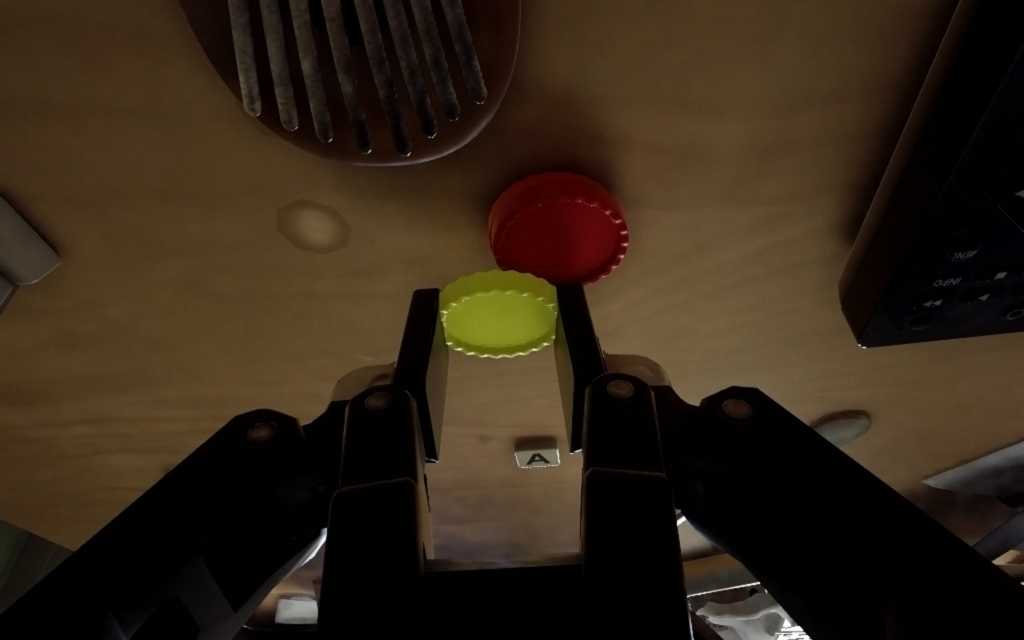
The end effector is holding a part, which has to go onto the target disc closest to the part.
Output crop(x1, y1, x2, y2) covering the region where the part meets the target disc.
crop(270, 70, 740, 540)
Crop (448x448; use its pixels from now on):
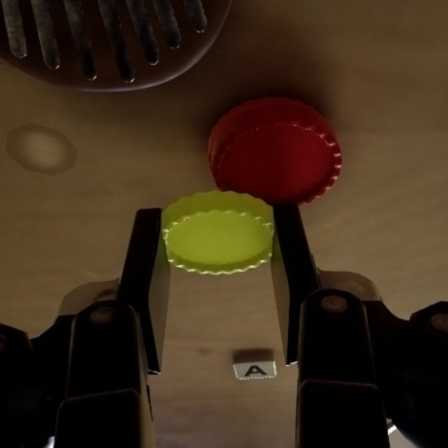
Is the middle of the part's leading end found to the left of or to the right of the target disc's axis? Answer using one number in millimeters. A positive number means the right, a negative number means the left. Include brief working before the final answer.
Leading end at (218, 225), target disc at (276, 170)
Gap along the axis ≈ 5.0 mm
Pushed straight on, it lands at (218, 211)
Its miss has a component of 60.3 px to the left
Scale that way ≈ 3.91 px/mm
Offset = 60.3 / 3.91 = 15.4 mm
Final answer: -15.4
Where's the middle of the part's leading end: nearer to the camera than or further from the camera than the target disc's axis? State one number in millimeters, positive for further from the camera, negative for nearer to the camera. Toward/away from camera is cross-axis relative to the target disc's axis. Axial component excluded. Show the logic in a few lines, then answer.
Leading end at (218, 225), target disc at (276, 170)
Gap along the axis ≈ 5.0 mm
Pushed straight on, it lands at (218, 211)
Its miss has a component of 37.7 px further from the camera
Scale that way ≈ 2.63 px/mm
Offset = 37.7 / 2.63 = 14.3 mm
Final answer: +14.3
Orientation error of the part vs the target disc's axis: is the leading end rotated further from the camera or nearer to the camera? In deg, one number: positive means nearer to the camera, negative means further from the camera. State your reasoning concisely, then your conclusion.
If it were straight, the part would be seen about 51° from end-on
It's seen about 57° from end-on
Its tail end leans 57 - 51 = 6° further from the camera, so its leading end points nearer to the camera
Final answer: +6
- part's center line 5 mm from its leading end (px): (218, 242)
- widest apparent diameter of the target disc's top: 131 px
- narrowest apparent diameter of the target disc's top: 92 px
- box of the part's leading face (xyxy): [157, 189, 279, 256]
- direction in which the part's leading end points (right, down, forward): [-0.04, -0.85, 0.52]
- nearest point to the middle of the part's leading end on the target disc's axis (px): (278, 185)
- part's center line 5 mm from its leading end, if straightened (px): (218, 241)
